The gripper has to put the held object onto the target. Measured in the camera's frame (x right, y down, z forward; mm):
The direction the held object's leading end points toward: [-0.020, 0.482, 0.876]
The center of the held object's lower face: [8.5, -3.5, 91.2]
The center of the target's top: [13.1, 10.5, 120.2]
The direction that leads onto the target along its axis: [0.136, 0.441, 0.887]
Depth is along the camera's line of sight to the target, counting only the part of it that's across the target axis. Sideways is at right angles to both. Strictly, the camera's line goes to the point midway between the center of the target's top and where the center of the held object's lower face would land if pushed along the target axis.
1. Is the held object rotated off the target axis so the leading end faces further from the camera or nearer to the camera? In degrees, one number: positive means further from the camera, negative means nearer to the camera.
-2
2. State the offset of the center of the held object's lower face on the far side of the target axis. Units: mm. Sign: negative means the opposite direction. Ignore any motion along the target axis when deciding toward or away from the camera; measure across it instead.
-0.4
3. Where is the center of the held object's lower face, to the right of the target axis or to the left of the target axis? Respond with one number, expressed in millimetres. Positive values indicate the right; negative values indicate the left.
-0.1
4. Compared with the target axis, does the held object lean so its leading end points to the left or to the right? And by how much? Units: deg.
left, 9°
